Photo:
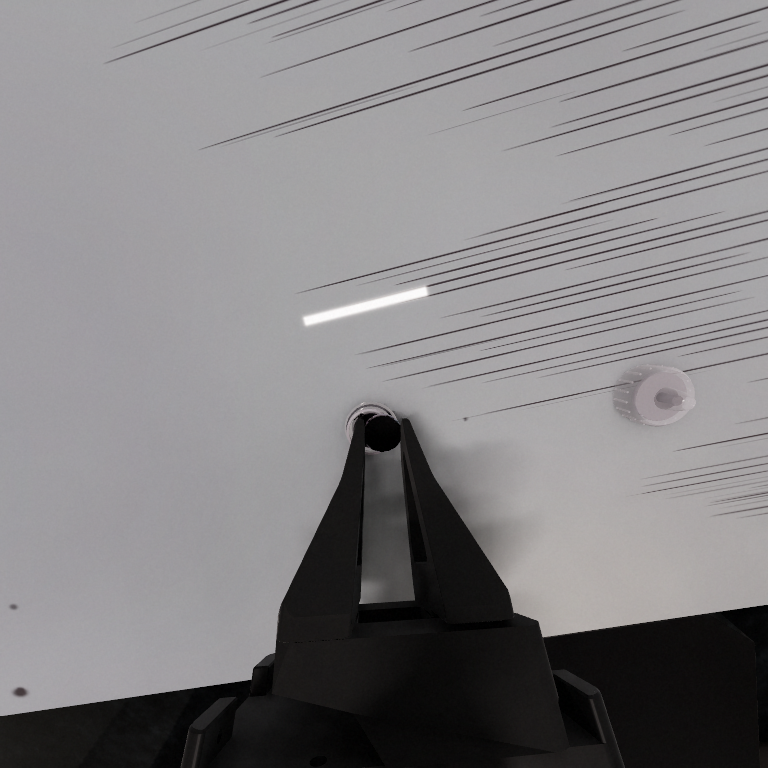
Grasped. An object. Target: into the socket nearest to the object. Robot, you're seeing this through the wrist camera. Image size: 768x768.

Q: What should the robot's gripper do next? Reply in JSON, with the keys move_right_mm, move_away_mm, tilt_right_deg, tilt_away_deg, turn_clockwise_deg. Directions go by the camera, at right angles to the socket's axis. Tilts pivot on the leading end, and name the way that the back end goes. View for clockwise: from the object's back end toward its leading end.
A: {"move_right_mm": -6.1, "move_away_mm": 2.6, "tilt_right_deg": -6, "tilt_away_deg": 0, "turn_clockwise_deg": 0}
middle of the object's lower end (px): [382, 431]
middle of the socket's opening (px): [370, 432]
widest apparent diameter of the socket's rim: 42 px
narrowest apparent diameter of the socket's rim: 40 px
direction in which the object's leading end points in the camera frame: [-0.06, -0.19, 0.98]
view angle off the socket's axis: 20°
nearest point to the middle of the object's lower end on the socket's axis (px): [369, 433]
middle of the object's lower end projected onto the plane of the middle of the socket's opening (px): [382, 430]
